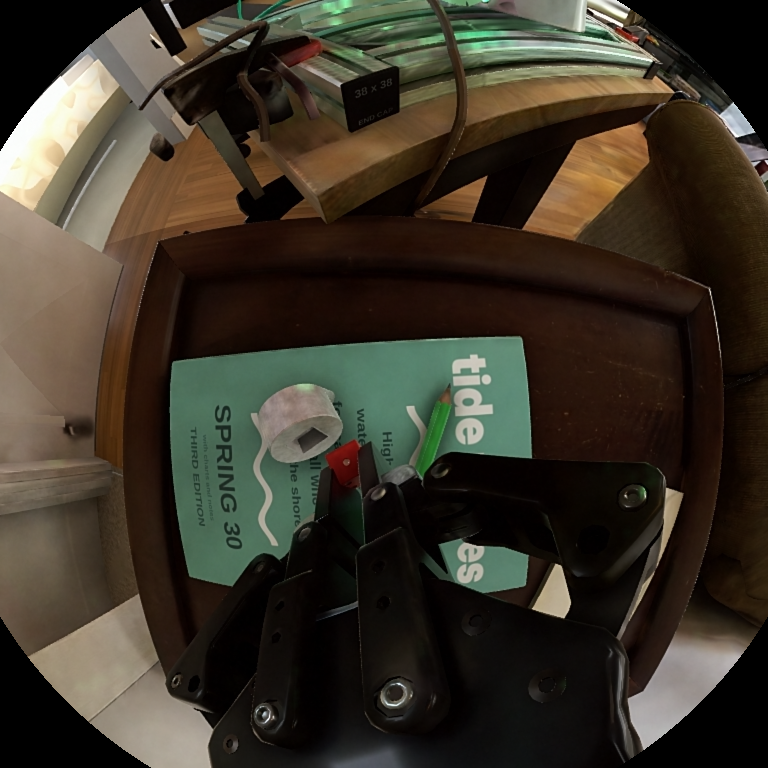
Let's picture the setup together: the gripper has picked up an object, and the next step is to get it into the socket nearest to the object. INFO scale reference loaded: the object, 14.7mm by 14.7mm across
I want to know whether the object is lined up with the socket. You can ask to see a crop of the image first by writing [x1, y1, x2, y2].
[240, 340, 380, 480]
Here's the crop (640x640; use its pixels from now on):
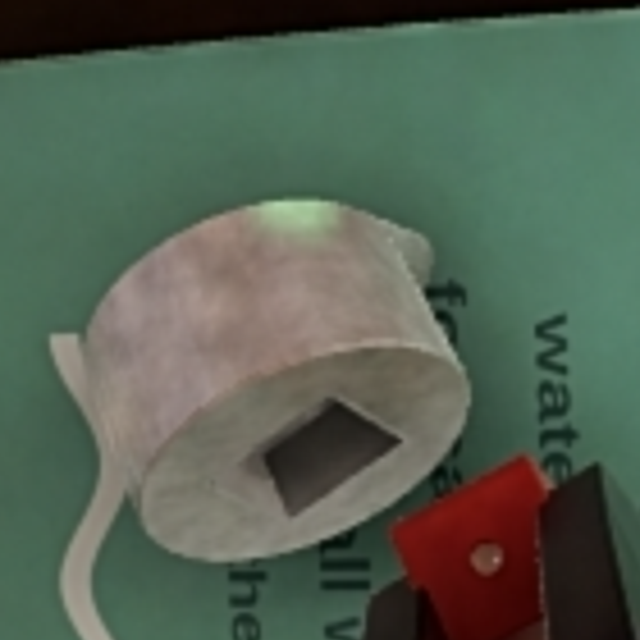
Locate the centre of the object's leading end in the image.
(480,512)
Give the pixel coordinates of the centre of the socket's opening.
(309,462)
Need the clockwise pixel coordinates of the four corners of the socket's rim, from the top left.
(208,483), (331,396), (404,441), (290,520)
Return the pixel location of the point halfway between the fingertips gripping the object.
(544,605)
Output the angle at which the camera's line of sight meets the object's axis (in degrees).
66
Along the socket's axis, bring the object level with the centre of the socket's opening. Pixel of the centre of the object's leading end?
(410,382)
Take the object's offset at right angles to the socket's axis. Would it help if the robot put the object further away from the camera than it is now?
Yes
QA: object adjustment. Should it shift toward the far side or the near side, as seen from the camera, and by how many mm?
Far side, 5.5 mm
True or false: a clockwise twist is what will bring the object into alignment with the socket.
False
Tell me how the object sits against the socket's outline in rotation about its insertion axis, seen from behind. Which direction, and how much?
Clockwise, 6 degrees
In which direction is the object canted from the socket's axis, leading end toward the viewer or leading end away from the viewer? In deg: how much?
0 deg
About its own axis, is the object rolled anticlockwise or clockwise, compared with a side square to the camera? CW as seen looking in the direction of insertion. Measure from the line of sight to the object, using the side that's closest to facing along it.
Anticlockwise
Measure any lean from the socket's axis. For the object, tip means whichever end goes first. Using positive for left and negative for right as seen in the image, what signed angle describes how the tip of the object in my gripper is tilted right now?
-3°
